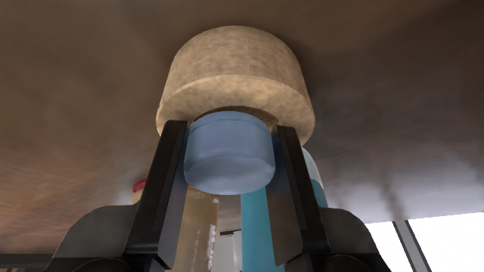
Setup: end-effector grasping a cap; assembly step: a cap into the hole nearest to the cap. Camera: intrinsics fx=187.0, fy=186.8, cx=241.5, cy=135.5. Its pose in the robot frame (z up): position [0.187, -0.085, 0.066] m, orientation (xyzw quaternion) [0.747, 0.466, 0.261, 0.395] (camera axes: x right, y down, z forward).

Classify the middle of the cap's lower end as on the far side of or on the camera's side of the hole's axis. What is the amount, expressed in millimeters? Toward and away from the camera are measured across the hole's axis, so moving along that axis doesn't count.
1.7 mm to the camera's side
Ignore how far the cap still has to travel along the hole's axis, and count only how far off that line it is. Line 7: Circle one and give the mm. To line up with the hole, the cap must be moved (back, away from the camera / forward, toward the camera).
Back, away from the camera, 1.7 mm
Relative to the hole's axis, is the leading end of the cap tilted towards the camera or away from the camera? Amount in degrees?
6 degrees away
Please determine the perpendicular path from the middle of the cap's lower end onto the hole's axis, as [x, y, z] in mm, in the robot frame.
[2.7, 1.5, 0.0]
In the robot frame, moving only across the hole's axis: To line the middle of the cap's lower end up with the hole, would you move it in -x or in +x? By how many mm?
2.7 mm +x
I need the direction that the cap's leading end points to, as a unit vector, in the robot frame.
[0.08, -0.05, -1.00]
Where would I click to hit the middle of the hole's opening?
[236, 137]
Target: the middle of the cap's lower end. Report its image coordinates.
[229, 140]
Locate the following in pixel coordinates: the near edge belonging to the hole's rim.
[237, 105]
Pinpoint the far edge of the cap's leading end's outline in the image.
[230, 161]
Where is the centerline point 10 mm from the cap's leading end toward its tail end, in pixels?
[229, 163]
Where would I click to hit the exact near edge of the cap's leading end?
[229, 109]
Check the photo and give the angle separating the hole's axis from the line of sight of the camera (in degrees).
57
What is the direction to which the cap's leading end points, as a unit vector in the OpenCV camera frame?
[-0.04, -0.78, 0.63]
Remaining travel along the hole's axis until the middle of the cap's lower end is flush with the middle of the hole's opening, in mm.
2.2 mm
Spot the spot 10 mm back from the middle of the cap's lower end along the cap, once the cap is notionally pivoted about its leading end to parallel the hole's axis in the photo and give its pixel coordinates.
[229, 164]
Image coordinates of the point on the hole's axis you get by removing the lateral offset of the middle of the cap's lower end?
[236, 142]
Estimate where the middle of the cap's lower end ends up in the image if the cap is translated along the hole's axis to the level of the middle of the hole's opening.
[229, 135]
